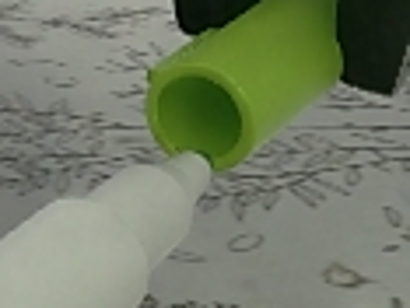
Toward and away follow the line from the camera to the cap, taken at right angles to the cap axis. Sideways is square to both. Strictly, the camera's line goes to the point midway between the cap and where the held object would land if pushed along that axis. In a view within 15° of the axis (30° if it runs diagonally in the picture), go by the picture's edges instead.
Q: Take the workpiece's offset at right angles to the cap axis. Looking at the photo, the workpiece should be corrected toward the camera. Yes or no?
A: No
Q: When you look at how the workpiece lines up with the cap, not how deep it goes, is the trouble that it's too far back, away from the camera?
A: No
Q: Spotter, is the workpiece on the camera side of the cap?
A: Yes
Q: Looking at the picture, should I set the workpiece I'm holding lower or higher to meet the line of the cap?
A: higher
